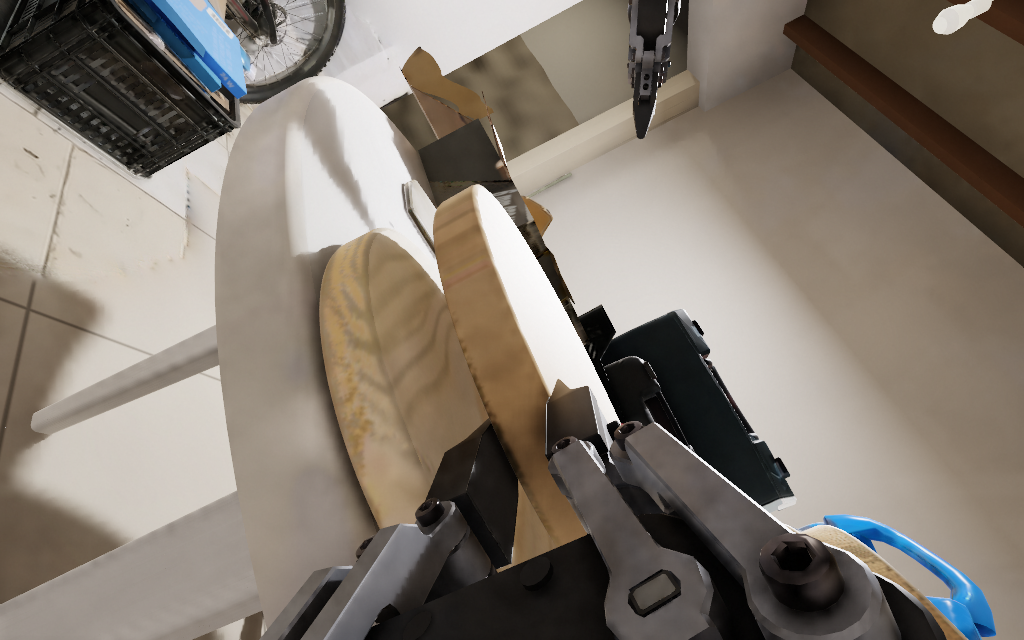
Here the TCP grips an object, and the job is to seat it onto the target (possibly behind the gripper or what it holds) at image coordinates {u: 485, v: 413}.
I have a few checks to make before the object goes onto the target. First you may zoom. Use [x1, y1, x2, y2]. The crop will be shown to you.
[80, 40, 680, 640]
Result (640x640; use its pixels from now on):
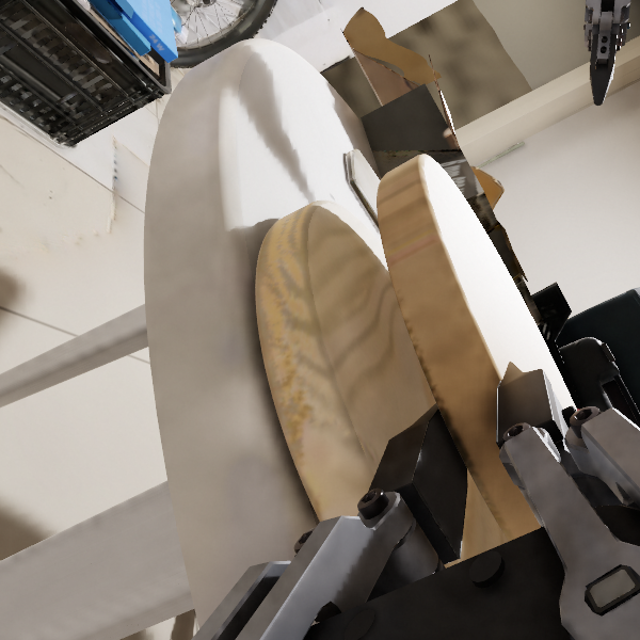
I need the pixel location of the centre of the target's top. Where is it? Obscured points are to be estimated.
x=432, y=398
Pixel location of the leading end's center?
x=497, y=375
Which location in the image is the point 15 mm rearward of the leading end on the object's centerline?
x=526, y=362
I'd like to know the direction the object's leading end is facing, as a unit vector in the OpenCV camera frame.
[-0.88, 0.44, 0.18]
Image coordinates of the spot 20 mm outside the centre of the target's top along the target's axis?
x=470, y=380
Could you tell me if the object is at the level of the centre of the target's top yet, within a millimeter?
No
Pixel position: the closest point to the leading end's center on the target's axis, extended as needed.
x=494, y=369
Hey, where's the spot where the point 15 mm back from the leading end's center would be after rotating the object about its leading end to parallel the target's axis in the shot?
x=527, y=362
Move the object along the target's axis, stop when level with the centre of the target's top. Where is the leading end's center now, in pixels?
x=435, y=404
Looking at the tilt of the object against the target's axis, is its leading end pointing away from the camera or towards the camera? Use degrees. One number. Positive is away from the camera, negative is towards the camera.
5
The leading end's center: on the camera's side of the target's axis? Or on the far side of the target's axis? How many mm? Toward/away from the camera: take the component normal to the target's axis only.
Far side, 1 mm
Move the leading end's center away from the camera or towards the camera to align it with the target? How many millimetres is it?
Towards, 1 mm
